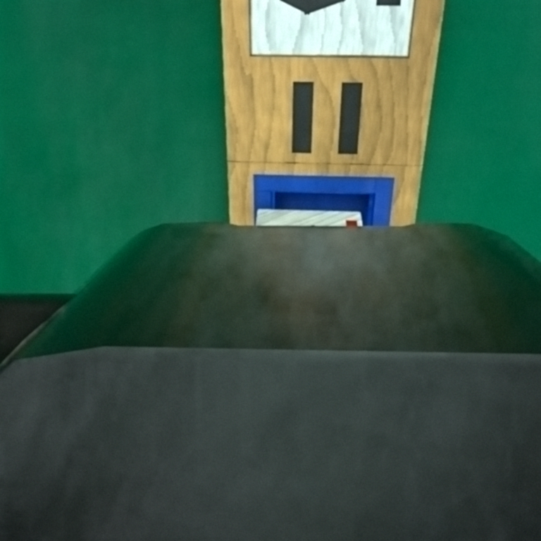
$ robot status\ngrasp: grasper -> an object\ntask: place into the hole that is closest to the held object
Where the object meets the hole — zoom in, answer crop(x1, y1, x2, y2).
crop(190, 90, 460, 360)
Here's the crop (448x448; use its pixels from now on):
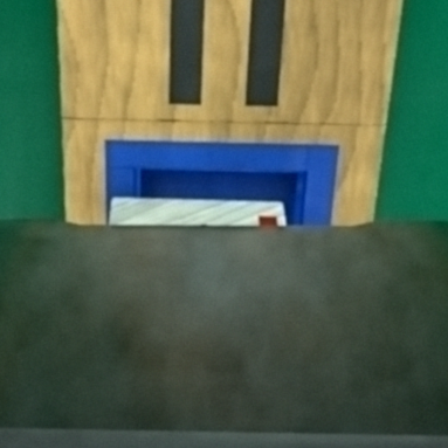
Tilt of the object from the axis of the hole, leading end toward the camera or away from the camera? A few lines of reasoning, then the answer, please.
Leading end at [193, 268]
10 mm back along its center line: [193, 301]
If it were straight, that would be at [193, 296]
The difference has a component of 4.5 px away from the camera
At about 4.84 px/mm, that's 4.5 / 4.84 = 0.9 mm
Its back end leans asin(0.9 / 10) = 5° that way, so its leading end points toward the camera
Answer: Toward
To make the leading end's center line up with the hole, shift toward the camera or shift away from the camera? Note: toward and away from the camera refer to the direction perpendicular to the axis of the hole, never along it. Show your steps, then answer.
Leading end at [193, 268], hole at [216, 245]
Gap along the axis ≈ 15.5 mm
Pushed straight in, it lands at [194, 229]
Its miss has a component of 15.5 px toward the camera
Scale that way ≈ 4.46 px/mm
Offset = 15.5 / 4.46 = 3.5 mm
Answer: Away
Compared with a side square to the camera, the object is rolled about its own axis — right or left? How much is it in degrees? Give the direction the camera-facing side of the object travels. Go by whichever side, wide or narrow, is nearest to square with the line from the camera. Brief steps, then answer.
Across its leading end, its midline runs from [112, 266] to [275, 271]
Square to the camera, that would run from [112, 269] to [275, 268]
So it's rolled about 2° right
Answer: Right, 2°
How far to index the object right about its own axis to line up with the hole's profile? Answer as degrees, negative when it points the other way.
-1
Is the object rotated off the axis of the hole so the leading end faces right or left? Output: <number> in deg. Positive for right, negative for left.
-1
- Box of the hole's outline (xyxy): [135, 168, 305, 316]
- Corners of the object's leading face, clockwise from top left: [112, 196], [283, 201], [268, 334], [113, 329]
